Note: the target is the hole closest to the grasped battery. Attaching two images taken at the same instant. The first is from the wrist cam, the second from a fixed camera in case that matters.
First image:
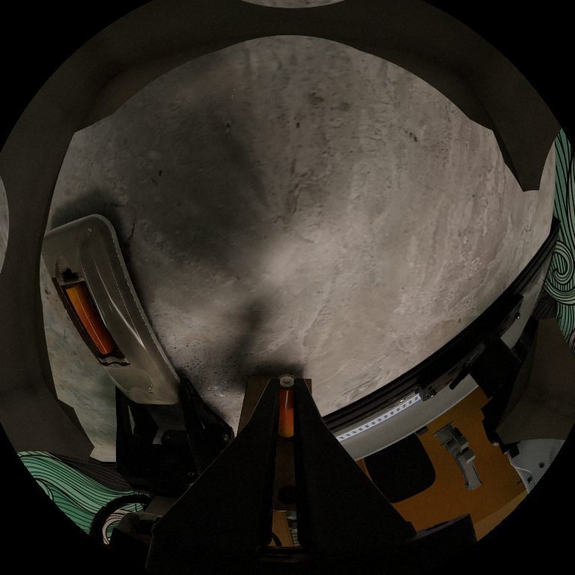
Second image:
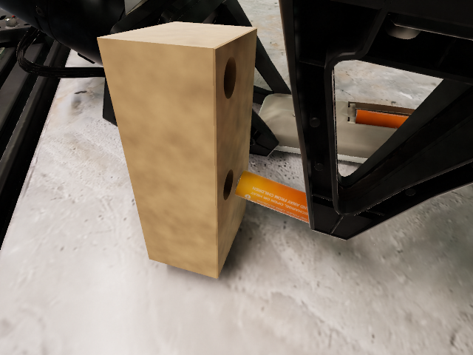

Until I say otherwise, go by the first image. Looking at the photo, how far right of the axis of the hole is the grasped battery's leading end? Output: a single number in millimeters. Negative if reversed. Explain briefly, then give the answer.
Leading end at (286, 431), hole at (291, 432)
Gap along the axis ≈ 2.9 mm
Pushed straight in, it lands at (286, 432)
Its miss has a component of 4.7 px left
Scale that way ≈ 1.69 px/mm
Offset = 4.7 / 1.69 = 2.8 mm
Answer: -2.8
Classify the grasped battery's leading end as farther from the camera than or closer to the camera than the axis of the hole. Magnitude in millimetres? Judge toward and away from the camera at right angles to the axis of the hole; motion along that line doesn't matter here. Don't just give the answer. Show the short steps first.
The first image: leading end at (286, 431), hole at (291, 432)
The second image: leading end at (238, 181), hole at (228, 184)
Let g be the gap along the axis, d the offset away from the first image's camera, and s the offset to the right in the first image
s ≈ -2.8 mm
In the first image it looks 0.7 mm out along the axis: 0.33 g + 0.94 d + 0.03 s = 0.7
In the second image it looks 3.4 mm out along the axis: 0.97 g + 0.15 d - 0.19 s = 3.4
Solving: g = 3.0 mm, d = -0.2 mm
Answer: Closer, 0.2 mm
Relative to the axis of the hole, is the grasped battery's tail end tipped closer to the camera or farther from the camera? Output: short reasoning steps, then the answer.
If it were straight, the grasped battery would be seen about 20° from end-on
It's seen about 33° from end-on
Its tail end leans 33 - 20 = 13° farther from the camera, so its leading end points closer to the camera
Answer: Farther
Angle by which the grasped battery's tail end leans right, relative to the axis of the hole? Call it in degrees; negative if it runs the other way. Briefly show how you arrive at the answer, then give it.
Leading end at (286, 431)
30 mm back along its center line: (286, 399)
If it were straight, that would be at (287, 410)
The difference has a component of 1.6 px left
At about 2.07 px/mm, that's 1.6 / 2.07 = 0.8 mm
Its tail end leans asin(0.8 / 30) = 2° that way, so its leading end points right
Answer: -2
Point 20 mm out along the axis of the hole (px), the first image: (292, 420)
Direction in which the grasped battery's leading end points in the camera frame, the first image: [0.00, 0.94, 0.34]
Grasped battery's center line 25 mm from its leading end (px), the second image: (299, 205)
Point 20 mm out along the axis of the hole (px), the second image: (280, 195)
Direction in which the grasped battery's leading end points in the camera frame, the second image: [-0.93, -0.35, 0.07]
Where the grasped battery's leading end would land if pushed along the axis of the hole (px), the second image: (230, 180)
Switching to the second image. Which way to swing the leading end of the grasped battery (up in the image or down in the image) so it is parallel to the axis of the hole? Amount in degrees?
Down, 9 degrees
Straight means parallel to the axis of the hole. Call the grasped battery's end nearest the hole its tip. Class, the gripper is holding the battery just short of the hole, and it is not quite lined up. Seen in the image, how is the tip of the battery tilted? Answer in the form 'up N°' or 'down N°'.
up 9°
